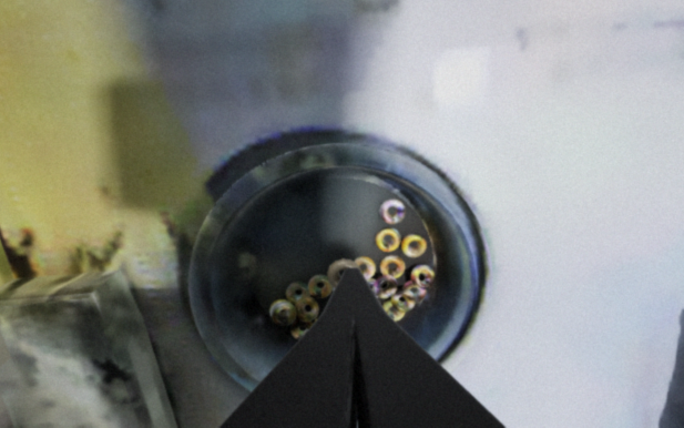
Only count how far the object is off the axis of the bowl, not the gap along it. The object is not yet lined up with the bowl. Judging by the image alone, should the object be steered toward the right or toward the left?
Toward the left

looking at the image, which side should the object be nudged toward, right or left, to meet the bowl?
left

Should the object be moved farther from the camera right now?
Yes

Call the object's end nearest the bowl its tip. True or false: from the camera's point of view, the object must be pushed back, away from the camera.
True

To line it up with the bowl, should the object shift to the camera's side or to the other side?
the other side
